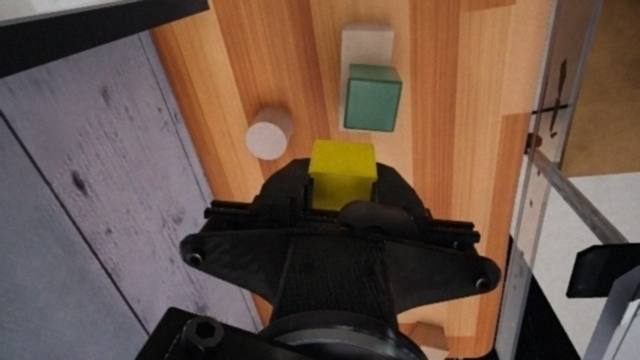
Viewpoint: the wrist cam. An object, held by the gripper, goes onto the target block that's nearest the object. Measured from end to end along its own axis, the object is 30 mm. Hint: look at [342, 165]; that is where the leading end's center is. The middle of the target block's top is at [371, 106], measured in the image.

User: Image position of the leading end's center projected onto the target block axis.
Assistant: [374, 126]
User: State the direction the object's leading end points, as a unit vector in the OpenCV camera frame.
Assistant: [0.08, -0.55, 0.83]
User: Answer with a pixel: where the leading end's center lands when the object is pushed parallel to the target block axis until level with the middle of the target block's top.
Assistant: [343, 142]
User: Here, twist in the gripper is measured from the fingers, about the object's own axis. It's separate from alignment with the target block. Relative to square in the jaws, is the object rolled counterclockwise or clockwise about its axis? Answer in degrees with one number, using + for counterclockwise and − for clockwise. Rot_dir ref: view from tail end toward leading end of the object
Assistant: -1
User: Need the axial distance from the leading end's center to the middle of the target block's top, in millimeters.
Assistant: 25.5 mm
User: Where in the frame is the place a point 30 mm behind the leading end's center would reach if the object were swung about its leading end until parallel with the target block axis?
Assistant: [339, 200]
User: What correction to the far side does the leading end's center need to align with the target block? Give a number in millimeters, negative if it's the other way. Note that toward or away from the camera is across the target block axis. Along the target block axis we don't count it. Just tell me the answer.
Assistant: -20.8
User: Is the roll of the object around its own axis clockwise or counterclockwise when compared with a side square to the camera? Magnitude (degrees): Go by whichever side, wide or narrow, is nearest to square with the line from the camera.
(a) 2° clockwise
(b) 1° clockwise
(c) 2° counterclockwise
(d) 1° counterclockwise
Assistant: a
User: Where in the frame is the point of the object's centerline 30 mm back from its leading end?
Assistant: [340, 201]
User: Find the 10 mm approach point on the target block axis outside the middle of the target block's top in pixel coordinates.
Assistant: [372, 113]
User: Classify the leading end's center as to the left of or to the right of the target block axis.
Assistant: Left
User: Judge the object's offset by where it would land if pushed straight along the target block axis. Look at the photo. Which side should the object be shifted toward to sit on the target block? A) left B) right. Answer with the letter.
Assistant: B
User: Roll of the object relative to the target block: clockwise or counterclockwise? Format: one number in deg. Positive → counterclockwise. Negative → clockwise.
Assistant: 0
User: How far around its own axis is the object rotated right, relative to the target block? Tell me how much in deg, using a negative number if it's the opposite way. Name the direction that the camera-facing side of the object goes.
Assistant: 0
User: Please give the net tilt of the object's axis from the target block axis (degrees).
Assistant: 1°
